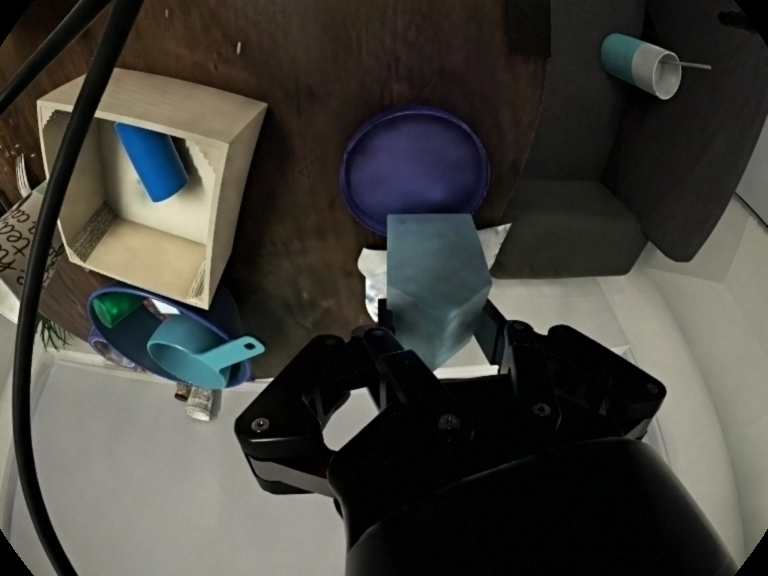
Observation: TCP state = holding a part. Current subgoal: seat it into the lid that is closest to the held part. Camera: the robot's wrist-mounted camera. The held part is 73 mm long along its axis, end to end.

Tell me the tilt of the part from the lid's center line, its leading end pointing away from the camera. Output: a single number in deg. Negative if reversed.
-0.2
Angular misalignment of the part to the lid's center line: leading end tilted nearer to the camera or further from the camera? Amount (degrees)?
0.2° nearer
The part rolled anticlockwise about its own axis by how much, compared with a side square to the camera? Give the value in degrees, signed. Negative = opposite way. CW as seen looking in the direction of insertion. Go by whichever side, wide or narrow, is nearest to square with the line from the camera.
-12.7
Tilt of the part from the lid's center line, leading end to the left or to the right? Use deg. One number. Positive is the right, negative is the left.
0.1
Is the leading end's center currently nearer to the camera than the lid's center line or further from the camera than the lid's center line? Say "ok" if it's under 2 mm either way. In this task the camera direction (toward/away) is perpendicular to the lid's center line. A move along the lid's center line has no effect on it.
Further
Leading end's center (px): (426, 245)
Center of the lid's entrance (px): (416, 183)
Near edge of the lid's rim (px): (401, 115)
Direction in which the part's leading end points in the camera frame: [-0.03, -0.76, 0.65]
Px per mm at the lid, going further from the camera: 1.4
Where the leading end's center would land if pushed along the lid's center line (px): (421, 222)
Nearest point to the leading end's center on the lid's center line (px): (421, 205)
